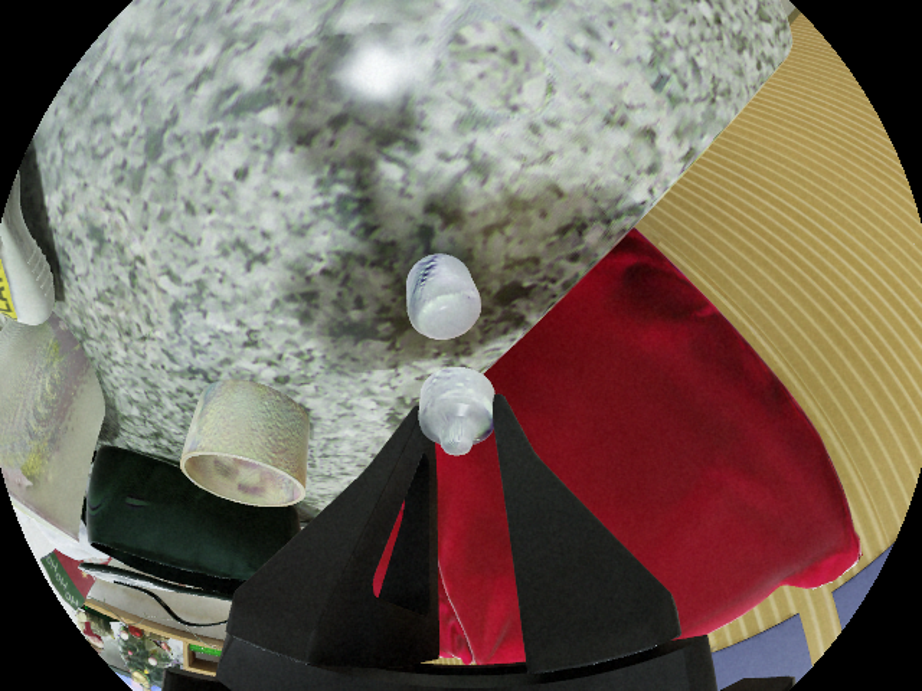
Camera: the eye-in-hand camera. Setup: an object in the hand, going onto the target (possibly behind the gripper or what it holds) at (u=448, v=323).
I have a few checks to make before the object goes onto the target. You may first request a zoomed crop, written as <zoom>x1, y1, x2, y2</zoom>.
<zoom>330, 250, 600, 520</zoom>
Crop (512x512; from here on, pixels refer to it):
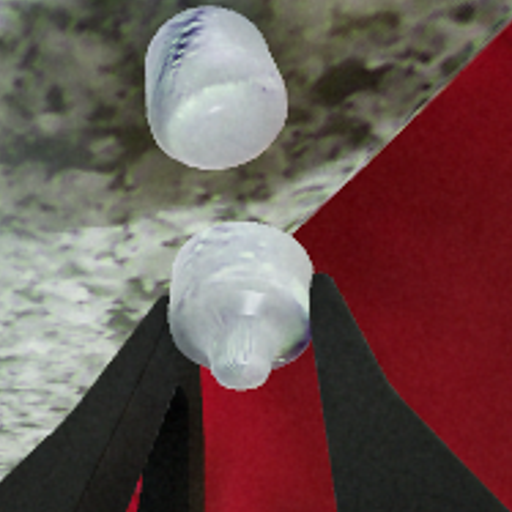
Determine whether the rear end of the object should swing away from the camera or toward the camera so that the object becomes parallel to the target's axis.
away
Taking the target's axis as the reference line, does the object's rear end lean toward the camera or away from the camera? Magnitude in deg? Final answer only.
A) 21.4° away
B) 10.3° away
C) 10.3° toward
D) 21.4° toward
C
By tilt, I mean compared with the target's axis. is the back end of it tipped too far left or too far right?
left
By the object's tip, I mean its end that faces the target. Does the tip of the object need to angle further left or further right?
Further left
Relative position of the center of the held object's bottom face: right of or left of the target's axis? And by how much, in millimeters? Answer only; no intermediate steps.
left, 2.3 mm
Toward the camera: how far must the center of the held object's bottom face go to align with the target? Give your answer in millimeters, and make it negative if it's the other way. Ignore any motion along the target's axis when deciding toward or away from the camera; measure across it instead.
0.4
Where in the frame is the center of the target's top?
(224,138)
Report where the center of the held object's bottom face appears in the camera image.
(242,272)
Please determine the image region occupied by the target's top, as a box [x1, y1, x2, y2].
[182, 104, 266, 169]
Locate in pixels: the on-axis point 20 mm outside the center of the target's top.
(242,212)
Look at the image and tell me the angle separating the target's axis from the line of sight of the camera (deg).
41.5°
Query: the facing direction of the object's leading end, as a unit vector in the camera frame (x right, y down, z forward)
[0.01, -0.59, 0.81]
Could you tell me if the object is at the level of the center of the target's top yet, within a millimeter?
no
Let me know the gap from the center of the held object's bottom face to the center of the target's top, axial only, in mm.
32.4 mm
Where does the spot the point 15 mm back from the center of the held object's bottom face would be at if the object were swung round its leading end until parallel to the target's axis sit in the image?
(260,350)
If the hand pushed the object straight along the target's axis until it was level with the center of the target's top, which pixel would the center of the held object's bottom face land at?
(214,142)
